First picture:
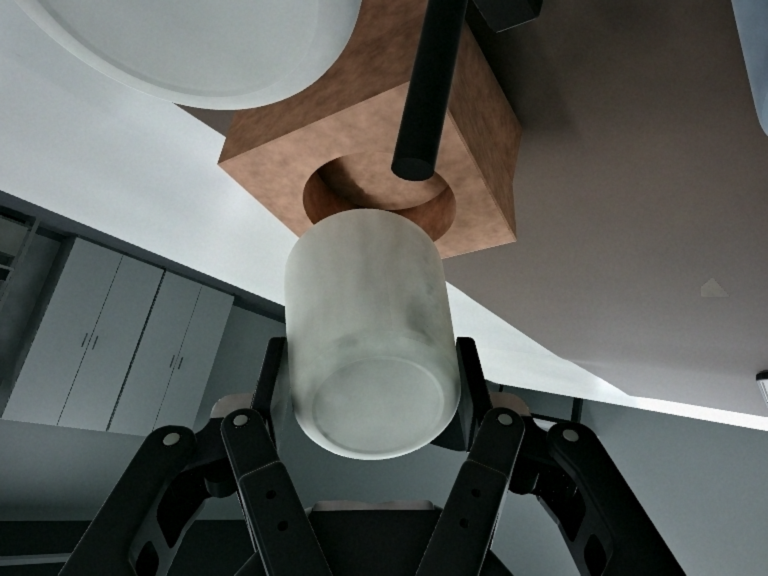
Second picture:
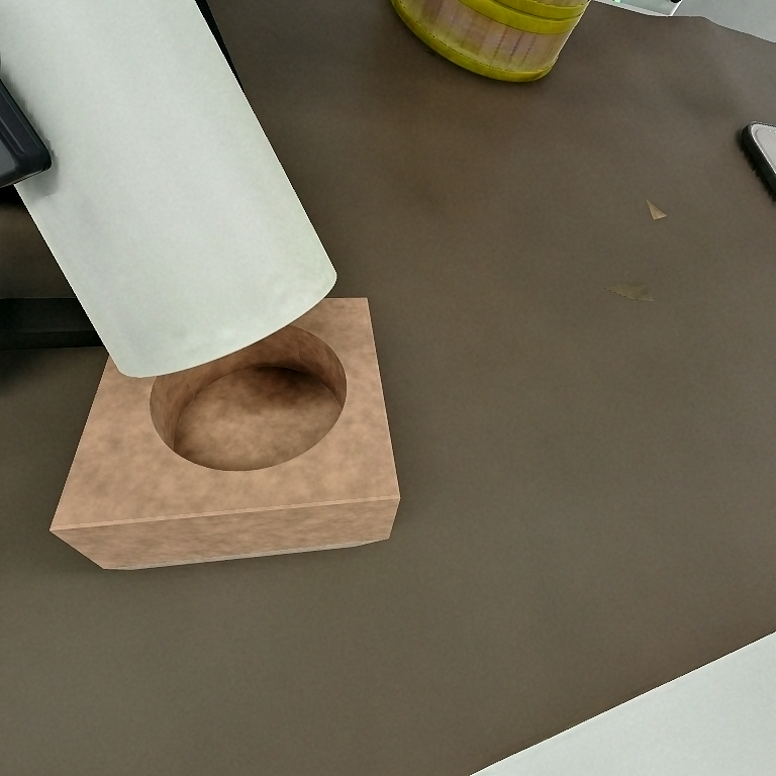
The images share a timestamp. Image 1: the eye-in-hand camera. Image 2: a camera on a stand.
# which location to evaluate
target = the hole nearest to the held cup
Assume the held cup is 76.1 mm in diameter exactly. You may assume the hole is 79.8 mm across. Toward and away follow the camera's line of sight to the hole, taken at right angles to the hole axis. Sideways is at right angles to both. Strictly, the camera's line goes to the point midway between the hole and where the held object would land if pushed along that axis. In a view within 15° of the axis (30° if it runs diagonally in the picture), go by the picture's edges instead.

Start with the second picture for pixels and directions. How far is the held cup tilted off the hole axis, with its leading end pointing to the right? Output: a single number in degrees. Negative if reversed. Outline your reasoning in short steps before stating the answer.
Leading end at x=231, y=313
50 mm back along its center line: x=145, y=153
If it were straight, that would be at x=194, y=162
The difference has a component of 50.4 px to the left
At about 4.09 px/mm, that's 50.4 / 4.09 = 12.3 mm
Its rear end leans asin(12.3 / 50) = 14° that way, so its leading end points to the right
Answer: 14

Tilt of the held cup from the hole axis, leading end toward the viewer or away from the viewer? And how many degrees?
26° toward

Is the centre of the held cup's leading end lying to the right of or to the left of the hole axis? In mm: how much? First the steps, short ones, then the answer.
Leading end at x=231, y=313, hole at x=252, y=386
Gap along the axis ≈ 44.2 mm
Pushed straight in, it lands at x=251, y=393
Its miss has a component of 2.8 px to the left
Scale that way ≈ 2.48 px/mm
Offset = 2.8 / 2.48 = 1.1 mm
Answer: 1.1 mm left

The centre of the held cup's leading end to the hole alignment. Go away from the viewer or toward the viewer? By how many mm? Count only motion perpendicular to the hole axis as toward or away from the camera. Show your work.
The second picture: leading end at x=231, y=313, hole at x=252, y=386
The first picture: leading end at x=364, y=283, hole at x=379, y=209
Let g be the gap along the axis, d the offset away from the second picture's camera, and s the offset to the right in the second picture
s ≈ -1.1 mm
In the second picture it looks 25.4 mm out along the axis: 0.64 g + 0.77 d = 25.4
In the first picture it looks 35.2 mm out along the axis: 0.77 g - 0.46 d + 0.44 s = 35.2
Solving: g = 44.1 mm, d = -3.7 mm
Answer: 3.7 mm away
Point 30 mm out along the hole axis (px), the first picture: x=374, y=257
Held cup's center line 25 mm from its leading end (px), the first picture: x=367, y=312
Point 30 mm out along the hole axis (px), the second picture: x=240, y=335
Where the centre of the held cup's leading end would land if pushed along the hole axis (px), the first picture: x=372, y=211
